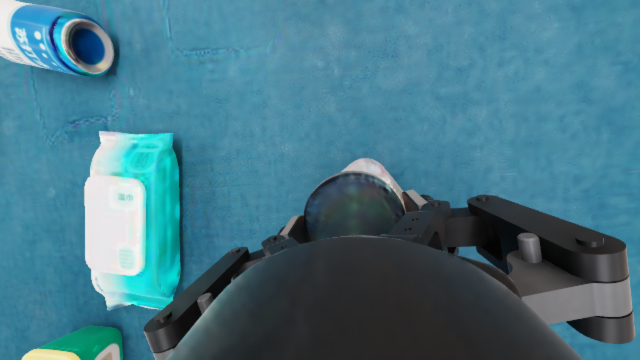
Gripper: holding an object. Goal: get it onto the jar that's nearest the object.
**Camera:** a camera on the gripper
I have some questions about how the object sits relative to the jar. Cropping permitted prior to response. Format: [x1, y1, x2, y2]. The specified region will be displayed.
[270, 140, 450, 320]
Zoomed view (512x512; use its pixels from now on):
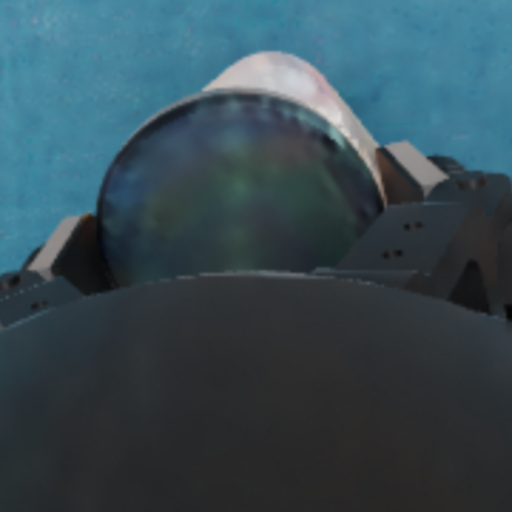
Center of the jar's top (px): (263, 205)
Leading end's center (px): (239, 222)
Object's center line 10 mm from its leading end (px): (239, 237)
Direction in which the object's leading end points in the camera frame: [0.12, -0.19, 0.97]
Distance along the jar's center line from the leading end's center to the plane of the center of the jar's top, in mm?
Unclear from nearly end-on: roughly 10 to 32 mm. A look from the side would settle it.
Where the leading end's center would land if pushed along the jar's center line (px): (239, 207)
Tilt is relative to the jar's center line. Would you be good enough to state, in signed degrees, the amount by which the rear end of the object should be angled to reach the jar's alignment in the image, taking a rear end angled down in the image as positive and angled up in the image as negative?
-8°
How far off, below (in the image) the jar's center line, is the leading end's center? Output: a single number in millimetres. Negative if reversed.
0.7
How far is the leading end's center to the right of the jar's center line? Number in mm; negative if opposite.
-6.5
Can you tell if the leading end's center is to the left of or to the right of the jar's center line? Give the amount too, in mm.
Left, 6.5 mm
